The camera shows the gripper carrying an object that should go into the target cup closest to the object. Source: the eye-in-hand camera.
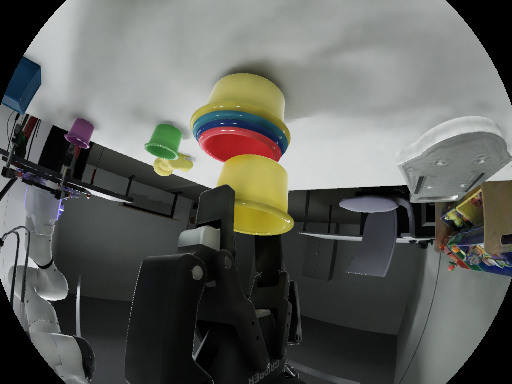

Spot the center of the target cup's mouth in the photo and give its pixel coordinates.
(238, 153)
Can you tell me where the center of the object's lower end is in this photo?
(255, 173)
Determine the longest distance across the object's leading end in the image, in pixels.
64 px
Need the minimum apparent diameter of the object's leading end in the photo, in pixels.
35 px
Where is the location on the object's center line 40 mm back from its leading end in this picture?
(246, 221)
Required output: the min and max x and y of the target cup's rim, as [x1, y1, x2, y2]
[204, 134, 273, 166]
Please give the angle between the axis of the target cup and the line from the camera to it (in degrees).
66°
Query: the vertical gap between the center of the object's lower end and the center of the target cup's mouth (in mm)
15.2 mm
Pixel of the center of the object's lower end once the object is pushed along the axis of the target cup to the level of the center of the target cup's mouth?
(258, 156)
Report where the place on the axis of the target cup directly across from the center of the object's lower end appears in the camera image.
(235, 170)
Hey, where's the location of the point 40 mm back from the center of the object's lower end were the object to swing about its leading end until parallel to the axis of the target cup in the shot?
(246, 224)
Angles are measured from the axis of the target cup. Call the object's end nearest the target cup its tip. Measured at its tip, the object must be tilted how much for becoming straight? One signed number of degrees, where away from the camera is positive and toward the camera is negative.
-14°
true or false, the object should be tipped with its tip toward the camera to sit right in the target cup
true
